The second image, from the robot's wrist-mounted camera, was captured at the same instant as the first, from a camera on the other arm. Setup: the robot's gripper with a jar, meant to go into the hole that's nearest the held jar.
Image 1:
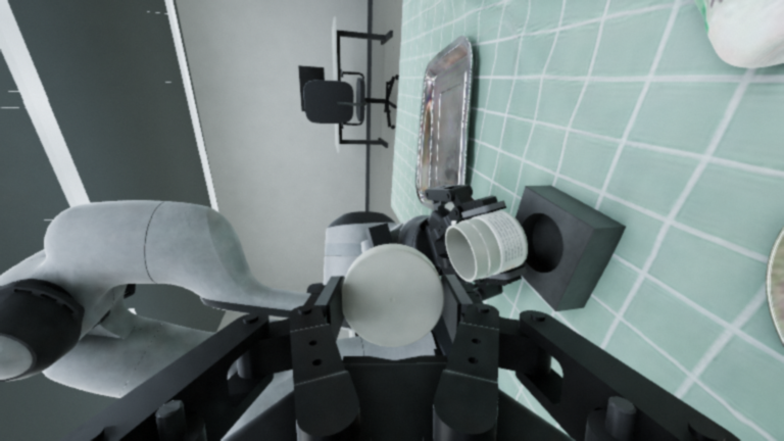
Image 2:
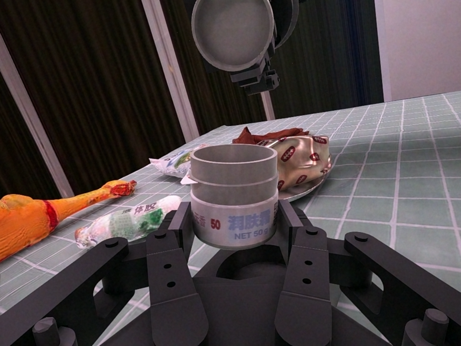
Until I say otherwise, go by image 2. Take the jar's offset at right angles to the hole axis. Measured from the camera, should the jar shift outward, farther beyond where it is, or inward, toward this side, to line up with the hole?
Inward
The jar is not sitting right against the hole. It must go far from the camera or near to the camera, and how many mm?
Near to the camera, by 1.4 mm.
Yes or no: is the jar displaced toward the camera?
No
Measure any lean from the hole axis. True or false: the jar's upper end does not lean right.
false
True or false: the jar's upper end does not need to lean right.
true
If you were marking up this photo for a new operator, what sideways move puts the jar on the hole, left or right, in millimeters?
Right, 6.1 mm
